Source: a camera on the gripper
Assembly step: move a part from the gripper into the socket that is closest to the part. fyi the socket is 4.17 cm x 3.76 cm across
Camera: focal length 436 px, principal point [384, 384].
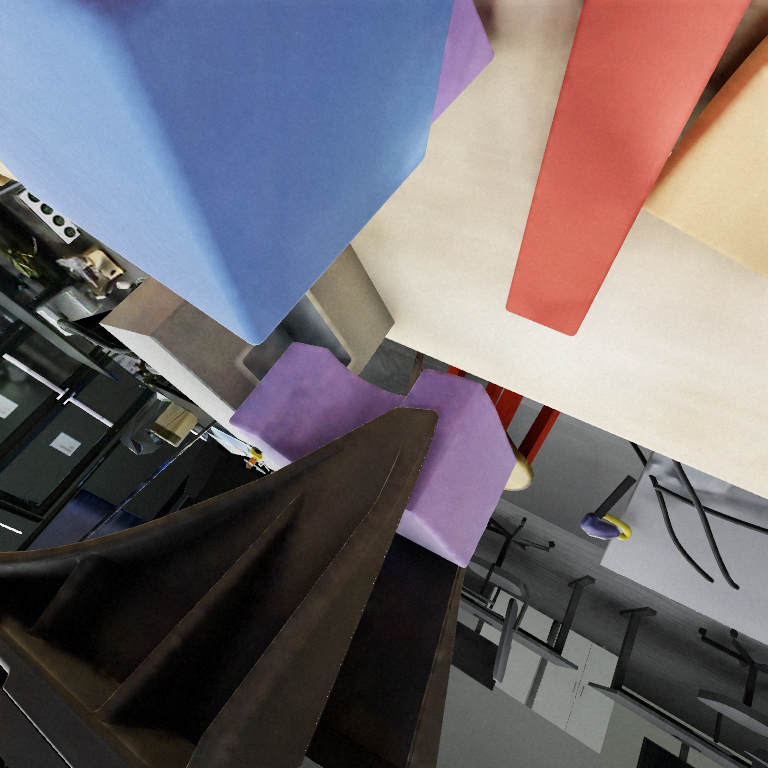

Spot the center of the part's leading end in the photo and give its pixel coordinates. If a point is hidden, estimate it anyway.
[293, 412]
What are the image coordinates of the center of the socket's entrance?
[303, 360]
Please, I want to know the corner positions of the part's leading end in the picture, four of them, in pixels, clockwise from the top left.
[292, 339], [345, 405], [293, 479], [225, 421]
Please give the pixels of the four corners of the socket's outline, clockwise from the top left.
[302, 289], [352, 359], [304, 426], [240, 361]
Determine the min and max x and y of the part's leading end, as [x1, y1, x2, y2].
[225, 339, 345, 479]
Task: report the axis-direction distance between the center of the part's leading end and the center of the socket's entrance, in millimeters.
13 mm
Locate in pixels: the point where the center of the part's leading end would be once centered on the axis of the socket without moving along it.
[325, 365]
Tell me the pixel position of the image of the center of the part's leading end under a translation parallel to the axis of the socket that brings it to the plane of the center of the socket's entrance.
[272, 404]
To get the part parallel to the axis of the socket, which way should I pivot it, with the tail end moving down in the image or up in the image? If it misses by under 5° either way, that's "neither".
neither
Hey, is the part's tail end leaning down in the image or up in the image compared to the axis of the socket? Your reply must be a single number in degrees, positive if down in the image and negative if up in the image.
1
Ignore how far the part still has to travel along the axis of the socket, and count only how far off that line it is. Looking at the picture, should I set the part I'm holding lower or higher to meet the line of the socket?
higher
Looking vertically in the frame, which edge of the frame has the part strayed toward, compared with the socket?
The bottom edge
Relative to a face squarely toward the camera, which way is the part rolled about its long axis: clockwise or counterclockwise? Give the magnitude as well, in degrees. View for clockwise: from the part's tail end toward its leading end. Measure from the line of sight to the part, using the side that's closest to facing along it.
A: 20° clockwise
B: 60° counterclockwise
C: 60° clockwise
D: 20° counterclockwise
A
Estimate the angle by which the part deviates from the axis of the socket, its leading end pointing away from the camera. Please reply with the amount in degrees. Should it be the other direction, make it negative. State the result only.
-1
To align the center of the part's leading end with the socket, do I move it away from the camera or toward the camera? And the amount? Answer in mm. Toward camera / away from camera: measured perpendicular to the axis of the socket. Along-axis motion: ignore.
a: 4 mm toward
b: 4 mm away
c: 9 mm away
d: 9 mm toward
c
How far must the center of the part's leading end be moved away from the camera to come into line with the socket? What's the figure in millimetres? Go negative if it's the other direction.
9
